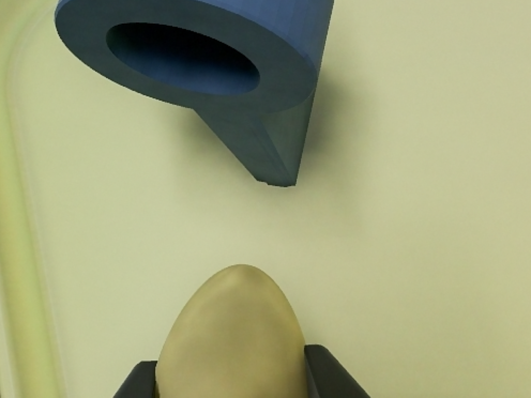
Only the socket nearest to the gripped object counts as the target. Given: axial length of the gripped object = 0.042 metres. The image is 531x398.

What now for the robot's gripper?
Swing the gripped object's rear end 8 degrees to the left and 6 degrees further from the camera, pivoting on its leading end. Move the gripped object 16.4 mm to the left and 3.8 mm nearer to the camera. Then push it straight in.
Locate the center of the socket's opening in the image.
[183, 60]
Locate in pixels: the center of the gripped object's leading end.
[244, 265]
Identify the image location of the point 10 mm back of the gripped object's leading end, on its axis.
[239, 333]
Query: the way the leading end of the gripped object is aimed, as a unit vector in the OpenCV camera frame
[0.10, -0.91, 0.40]
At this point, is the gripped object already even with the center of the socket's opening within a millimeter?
No
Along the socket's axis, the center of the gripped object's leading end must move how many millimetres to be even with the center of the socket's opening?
27.8 mm
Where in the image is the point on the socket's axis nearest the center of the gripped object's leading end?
[136, 233]
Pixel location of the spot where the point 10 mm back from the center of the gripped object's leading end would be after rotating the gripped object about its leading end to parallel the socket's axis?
[229, 332]
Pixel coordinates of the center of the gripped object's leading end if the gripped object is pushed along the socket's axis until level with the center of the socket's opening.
[283, 95]
